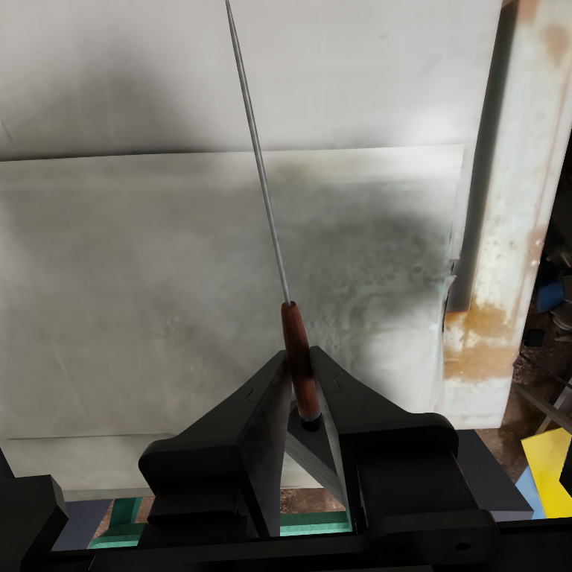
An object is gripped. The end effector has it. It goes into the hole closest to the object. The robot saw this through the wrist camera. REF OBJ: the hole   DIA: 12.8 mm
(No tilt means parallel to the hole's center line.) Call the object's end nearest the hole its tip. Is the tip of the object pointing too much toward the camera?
Yes
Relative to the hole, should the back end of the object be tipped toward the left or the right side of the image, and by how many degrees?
Toward the right side, 12 degrees
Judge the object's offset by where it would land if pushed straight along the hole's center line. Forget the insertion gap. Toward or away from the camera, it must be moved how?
Toward the camera
